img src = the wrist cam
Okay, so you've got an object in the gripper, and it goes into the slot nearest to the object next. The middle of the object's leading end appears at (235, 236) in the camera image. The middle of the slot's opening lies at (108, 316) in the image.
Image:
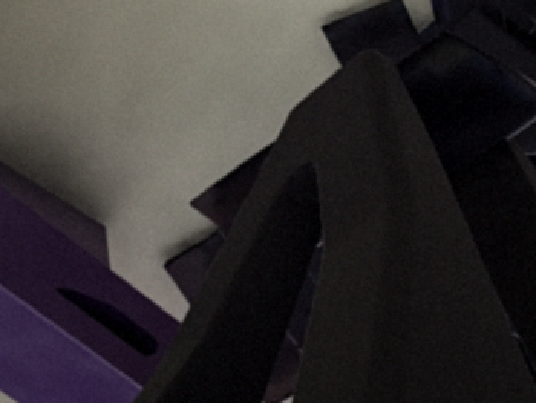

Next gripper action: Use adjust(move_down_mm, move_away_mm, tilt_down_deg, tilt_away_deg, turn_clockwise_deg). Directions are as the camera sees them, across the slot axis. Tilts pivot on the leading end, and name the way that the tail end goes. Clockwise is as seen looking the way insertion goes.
adjust(-0.3, 2.9, -2, 3, 0)

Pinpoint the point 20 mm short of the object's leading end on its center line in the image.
(339, 174)

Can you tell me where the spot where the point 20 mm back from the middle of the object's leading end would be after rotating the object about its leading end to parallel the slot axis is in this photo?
(341, 167)

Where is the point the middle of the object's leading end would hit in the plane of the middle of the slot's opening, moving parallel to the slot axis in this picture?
(96, 326)
